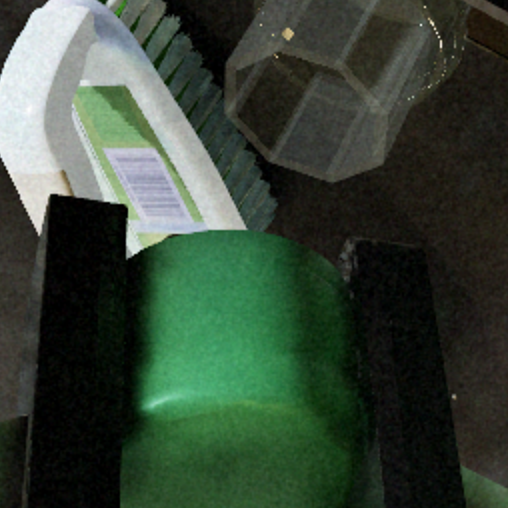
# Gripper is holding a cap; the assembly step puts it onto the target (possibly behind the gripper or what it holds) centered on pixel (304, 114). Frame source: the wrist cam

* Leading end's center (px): (224, 311)
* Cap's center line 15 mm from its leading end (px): (227, 445)
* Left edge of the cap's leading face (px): (101, 286)
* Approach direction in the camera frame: [0.38, -0.60, 0.70]
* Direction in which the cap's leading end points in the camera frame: [-0.04, -0.65, 0.76]
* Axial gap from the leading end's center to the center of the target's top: 26 mm
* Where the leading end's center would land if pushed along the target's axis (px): (318, 137)
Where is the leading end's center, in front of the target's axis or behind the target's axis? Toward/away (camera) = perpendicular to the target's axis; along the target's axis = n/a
Behind
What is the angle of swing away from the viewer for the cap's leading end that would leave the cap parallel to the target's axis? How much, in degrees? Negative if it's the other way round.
-8
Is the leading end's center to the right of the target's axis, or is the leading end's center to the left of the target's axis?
Right
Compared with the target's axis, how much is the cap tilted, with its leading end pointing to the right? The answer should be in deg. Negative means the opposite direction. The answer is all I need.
-23
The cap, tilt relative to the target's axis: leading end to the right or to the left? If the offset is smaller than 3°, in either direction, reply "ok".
Left
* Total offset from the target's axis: 3 mm
